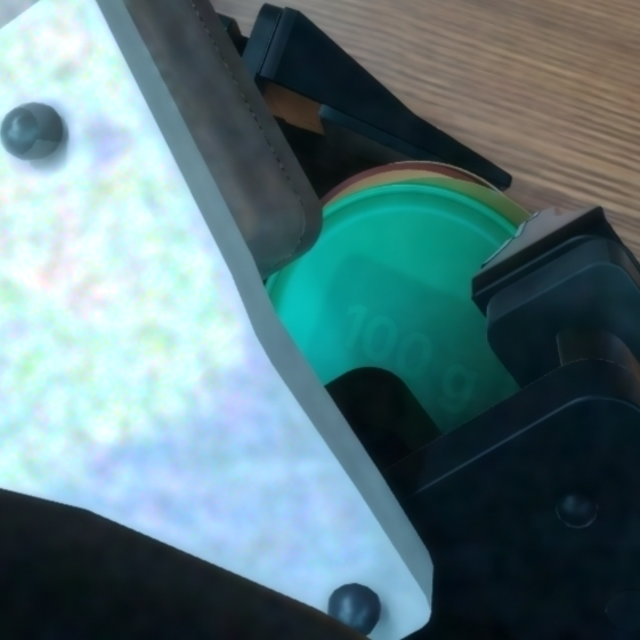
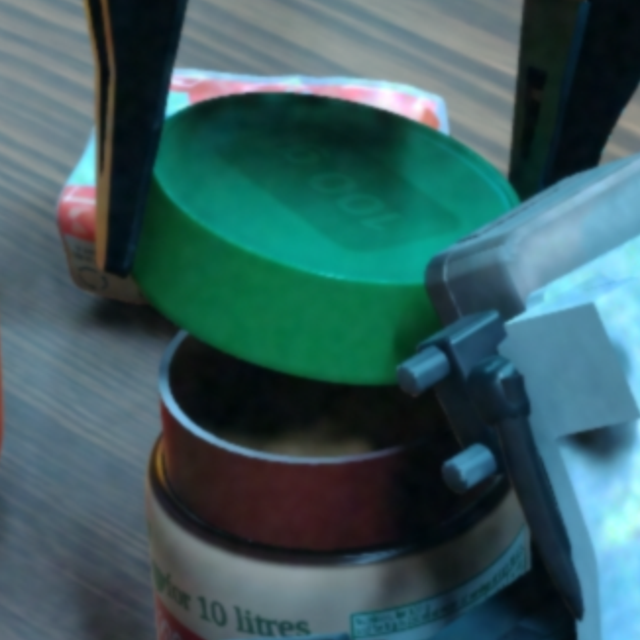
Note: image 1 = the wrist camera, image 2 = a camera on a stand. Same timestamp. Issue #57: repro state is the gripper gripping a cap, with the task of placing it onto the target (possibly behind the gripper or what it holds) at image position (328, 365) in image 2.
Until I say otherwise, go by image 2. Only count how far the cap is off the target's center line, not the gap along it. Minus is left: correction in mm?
1 mm
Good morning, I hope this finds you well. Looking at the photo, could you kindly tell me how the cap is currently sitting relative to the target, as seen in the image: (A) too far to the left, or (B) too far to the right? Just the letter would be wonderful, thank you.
A
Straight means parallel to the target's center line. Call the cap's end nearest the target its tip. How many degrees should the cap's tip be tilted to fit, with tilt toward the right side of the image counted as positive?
15°
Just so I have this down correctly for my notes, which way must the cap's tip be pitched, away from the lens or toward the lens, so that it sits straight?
Away
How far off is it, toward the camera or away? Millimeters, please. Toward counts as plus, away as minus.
-12 mm
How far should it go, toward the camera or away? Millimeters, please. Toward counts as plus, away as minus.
+12 mm
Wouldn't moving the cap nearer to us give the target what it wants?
Yes
